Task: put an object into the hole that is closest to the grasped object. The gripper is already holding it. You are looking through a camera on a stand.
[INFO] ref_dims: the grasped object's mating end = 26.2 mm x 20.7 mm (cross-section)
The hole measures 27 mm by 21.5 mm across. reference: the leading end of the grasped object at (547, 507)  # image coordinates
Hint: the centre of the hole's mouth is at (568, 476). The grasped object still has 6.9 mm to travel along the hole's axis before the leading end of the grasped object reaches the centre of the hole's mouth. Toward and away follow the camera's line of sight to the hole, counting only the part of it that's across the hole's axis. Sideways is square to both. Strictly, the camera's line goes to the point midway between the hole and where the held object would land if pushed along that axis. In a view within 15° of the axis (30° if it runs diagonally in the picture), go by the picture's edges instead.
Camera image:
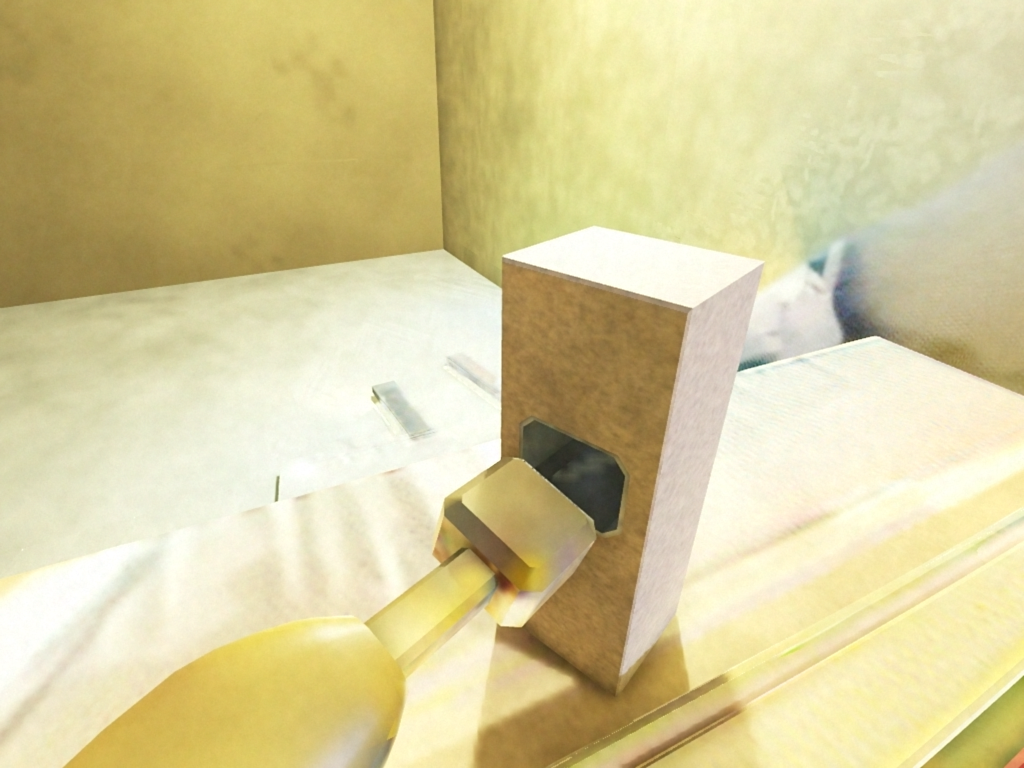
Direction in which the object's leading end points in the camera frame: [0.64, -0.38, 0.67]
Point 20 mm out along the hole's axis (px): (510, 524)
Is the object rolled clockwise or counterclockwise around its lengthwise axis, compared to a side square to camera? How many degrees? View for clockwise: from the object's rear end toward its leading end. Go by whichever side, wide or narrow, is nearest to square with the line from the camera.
13 degrees counterclockwise
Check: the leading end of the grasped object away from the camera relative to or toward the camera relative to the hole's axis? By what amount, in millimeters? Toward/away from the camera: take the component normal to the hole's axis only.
4.3 mm away
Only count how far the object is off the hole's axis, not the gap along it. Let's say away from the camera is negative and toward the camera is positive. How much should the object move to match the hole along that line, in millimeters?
+4.3 mm
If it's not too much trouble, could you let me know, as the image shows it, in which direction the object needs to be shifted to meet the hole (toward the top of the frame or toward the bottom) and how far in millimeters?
Toward the top of the frame, 2.1 mm
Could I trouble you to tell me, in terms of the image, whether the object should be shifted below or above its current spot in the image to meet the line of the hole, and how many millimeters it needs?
Above, 2.1 mm
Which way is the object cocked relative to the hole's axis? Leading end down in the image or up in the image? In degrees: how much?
1 degree up
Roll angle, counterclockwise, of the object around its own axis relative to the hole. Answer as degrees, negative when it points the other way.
-18
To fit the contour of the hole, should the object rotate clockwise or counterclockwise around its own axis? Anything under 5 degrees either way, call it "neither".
Counterclockwise
